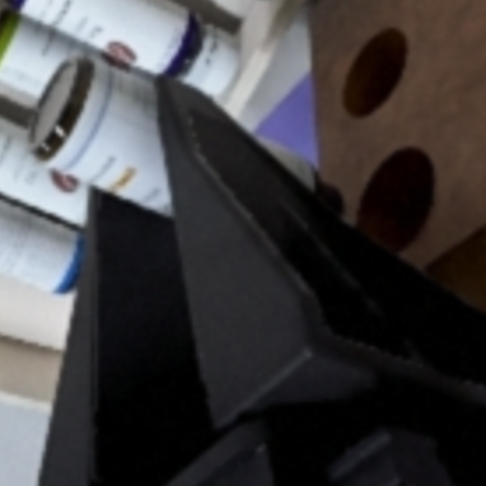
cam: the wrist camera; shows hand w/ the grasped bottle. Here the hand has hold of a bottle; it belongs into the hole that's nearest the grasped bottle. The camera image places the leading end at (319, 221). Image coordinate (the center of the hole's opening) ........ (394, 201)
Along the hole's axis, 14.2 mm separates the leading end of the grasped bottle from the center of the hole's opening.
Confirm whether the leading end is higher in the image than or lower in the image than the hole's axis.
lower
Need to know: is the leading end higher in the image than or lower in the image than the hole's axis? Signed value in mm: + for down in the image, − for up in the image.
11.6
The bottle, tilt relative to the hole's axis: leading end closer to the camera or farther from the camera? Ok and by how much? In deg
farther, 5°
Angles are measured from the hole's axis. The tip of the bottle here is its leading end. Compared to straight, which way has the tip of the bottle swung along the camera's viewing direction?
Away from the camera
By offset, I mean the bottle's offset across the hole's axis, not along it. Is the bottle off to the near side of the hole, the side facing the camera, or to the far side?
far
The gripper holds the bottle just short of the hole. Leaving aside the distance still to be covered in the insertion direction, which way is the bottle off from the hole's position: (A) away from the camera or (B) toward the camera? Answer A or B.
A
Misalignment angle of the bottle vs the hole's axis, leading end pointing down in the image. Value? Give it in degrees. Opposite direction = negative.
-1
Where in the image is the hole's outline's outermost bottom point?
(371, 256)
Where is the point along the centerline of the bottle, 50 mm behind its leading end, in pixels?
(135, 139)
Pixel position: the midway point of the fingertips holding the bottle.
(150, 122)
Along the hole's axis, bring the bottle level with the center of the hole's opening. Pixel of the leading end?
(368, 244)
